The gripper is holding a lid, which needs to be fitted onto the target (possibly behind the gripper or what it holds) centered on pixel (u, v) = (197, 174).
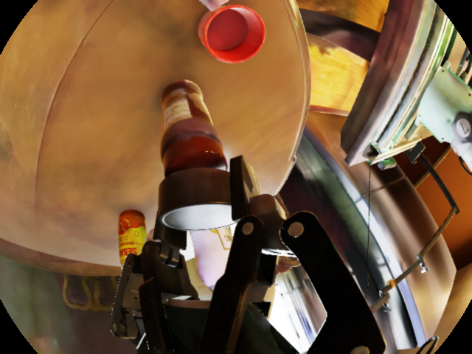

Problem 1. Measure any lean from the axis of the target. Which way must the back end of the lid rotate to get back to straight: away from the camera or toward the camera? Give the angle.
Toward the camera, 7°

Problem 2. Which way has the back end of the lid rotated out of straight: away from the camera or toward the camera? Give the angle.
Away from the camera, 7°

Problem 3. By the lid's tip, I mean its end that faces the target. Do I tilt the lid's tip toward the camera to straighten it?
No.

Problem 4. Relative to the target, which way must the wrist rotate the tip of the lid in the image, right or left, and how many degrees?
Left, 9 degrees
